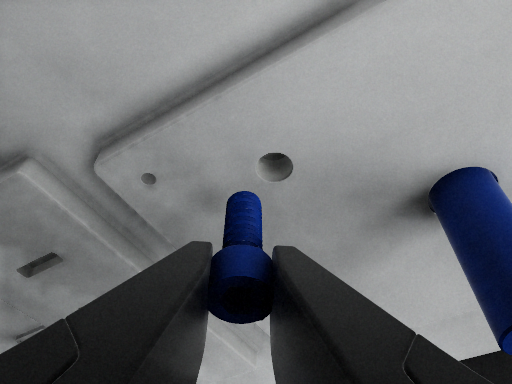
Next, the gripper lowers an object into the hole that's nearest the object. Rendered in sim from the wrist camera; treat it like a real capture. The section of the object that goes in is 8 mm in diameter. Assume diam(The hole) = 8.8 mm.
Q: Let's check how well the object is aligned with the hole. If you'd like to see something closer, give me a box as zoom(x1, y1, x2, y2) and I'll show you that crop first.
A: zoom(150, 90, 360, 300)
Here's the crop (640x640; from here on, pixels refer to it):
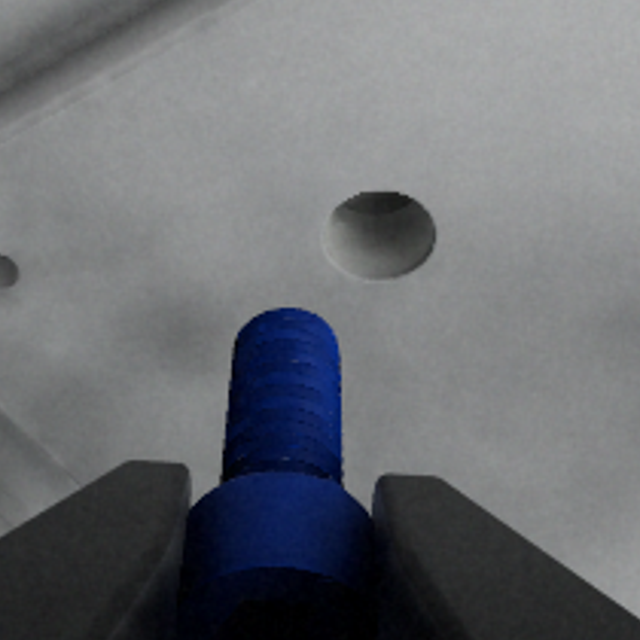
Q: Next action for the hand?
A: Tilt the object's back end 6° away from the camera, pivoting on its leading end. Shift the object 7 mm right and 2 mm towards the camera. Then guide it straight in.
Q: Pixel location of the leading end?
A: [286, 351]
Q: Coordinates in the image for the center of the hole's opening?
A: [379, 238]
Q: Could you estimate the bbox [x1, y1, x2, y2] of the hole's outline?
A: [324, 192, 434, 280]
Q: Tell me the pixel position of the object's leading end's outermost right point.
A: [340, 350]
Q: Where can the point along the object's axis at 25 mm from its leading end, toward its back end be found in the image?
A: [277, 602]
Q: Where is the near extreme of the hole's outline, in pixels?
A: [380, 192]
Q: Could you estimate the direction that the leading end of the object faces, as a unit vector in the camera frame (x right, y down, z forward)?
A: [0.00, -0.56, 0.83]
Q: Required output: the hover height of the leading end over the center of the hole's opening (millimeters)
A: 11 mm
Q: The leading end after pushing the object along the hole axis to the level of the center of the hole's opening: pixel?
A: [290, 258]
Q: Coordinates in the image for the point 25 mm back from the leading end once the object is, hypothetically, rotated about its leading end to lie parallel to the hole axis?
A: [276, 629]
